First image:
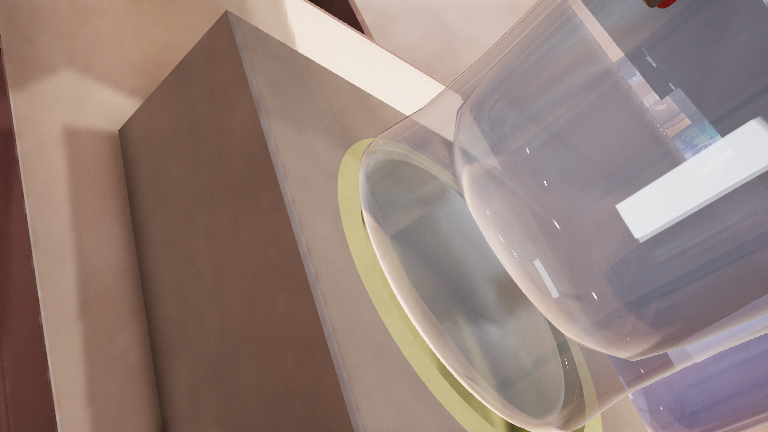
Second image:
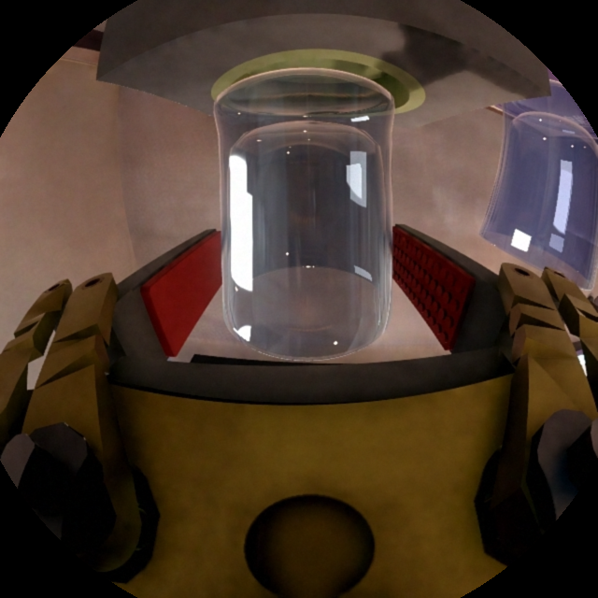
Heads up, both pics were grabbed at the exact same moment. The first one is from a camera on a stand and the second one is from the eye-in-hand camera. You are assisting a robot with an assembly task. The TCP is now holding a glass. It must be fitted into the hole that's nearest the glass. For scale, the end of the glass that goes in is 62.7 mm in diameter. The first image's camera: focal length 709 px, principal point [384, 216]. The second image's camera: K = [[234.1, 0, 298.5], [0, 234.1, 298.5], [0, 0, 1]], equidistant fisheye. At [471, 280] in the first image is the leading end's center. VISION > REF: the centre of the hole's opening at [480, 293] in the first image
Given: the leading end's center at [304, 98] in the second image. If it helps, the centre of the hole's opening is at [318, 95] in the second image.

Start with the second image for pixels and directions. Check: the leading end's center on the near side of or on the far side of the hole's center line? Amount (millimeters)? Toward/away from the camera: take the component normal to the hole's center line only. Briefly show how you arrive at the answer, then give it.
The second image: leading end at [304, 98], hole at [318, 95]
The first image: leading end at [471, 280], hole at [480, 293]
Let g be the gap along the axis, d the offset away from the second image's camera, and s the offset to the right in the second image
s ≈ -5.0 mm
In the second image it looks 1.2 mm out along the axis: 0.95 g + 0.32 d + 0.01 s = 1.2
In the first image it looks -3.1 mm across the axis (down is positive): 0.89 d + 0.45 s = -3.1
Solving: g = 1.6 mm, d = -1.0 mm
=> 1.0 mm to the near side

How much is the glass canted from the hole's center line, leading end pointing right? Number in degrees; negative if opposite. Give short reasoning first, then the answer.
Leading end at [304, 98]
50 mm back along its center line: [306, 225]
If it were straight, that would be at [304, 226]
The difference has a component of 2.0 px right
At about 2.59 px/mm, that's 2.0 / 2.59 = 0.8 mm
Its tail end leans asin(0.8 / 50) = 1° that way, so its leading end points left
=> -1

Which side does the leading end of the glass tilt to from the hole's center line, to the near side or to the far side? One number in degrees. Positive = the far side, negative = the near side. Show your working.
Leading end at [304, 98]
50 mm back along its center line: [306, 225]
If it were straight, that would be at [304, 226]
The difference has a component of 0.3 px to the far side
At about 0.58 px/mm, that's 0.3 / 0.58 = 0.5 mm
Its tail end leans asin(0.5 / 50) = 1° that way, so its leading end points to the near side
=> -1

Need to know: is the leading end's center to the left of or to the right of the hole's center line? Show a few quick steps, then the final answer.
Leading end at [304, 98], hole at [318, 95]
Gap along the axis ≈ 1.7 mm
Pushed straight in, it lands at [304, 94]
Its miss has a component of 14.1 px left
Scale that way ≈ 2.81 px/mm
Offset = 14.1 / 2.81 = 5.0 mm
=> Left

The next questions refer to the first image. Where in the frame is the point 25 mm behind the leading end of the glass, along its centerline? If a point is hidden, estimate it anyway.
[584, 204]

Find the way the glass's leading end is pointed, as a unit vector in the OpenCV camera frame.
[-0.72, 0.56, 0.41]

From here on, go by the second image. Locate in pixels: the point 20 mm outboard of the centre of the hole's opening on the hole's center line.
[318, 144]

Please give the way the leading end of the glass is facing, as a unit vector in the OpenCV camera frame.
[-0.02, -0.85, -0.52]

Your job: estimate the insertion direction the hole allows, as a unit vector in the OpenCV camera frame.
[-0.01, -0.86, -0.51]

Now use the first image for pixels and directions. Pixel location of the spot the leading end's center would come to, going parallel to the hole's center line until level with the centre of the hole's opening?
[464, 284]
